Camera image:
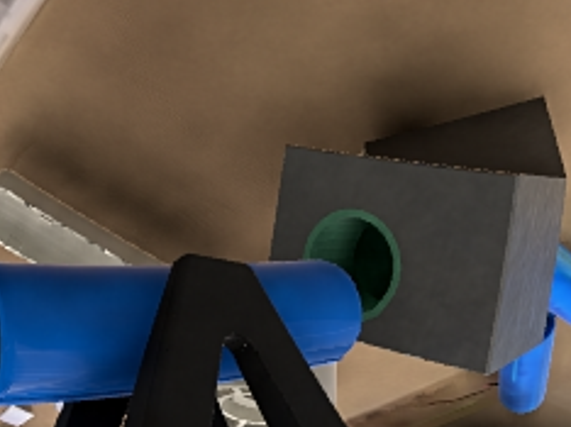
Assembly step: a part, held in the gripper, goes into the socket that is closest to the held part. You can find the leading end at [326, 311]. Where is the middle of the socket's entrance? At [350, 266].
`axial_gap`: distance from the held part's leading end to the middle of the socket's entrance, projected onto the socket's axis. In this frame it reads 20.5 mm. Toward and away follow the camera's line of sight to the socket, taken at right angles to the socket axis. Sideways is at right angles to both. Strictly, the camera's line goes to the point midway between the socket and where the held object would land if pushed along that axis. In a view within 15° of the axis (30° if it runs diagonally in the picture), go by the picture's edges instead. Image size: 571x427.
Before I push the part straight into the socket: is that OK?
Not yet. Tilt the part's back end 11° toward the viewer, pivoting on its leading end. Shift the part 9.5 mm toward the top of the picture and 4.9 mm away from the viewer. Then push it straight in.
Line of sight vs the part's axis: 45°
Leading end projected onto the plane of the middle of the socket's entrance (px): [374, 302]
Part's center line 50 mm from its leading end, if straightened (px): [151, 339]
